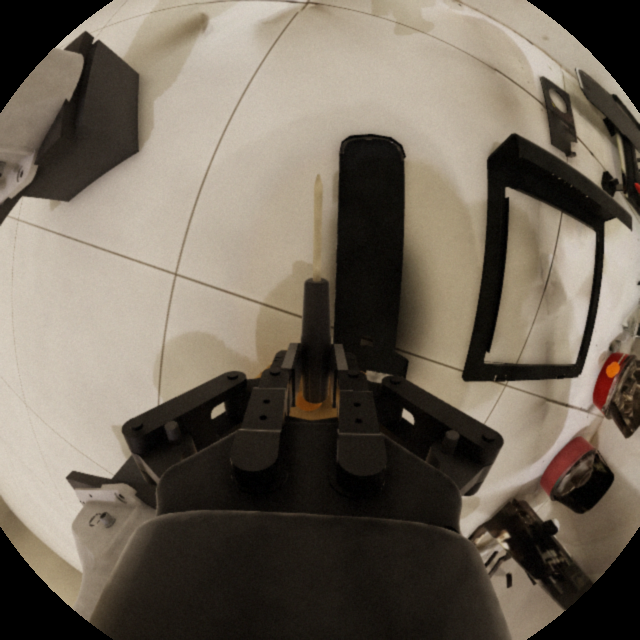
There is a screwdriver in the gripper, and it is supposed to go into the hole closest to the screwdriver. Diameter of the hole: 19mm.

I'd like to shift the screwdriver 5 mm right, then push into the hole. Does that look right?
No. That move goes the wrong way. Tilt the screwdriver's back end 7 degrees closer to the camera, pivoting on its leading end. Move the screwdriver 5 mm left. Then guide it straight in.
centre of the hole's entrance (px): [308, 399]
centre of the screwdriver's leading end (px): [315, 397]
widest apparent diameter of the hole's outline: 27 px
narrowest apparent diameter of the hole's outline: 21 px
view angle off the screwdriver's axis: 46 degrees
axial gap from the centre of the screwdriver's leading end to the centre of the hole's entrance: 3 mm
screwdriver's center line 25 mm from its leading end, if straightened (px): [316, 371]
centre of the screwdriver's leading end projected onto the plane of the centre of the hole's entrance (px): [315, 399]
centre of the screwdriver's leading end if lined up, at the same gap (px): [308, 397]
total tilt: 7 degrees
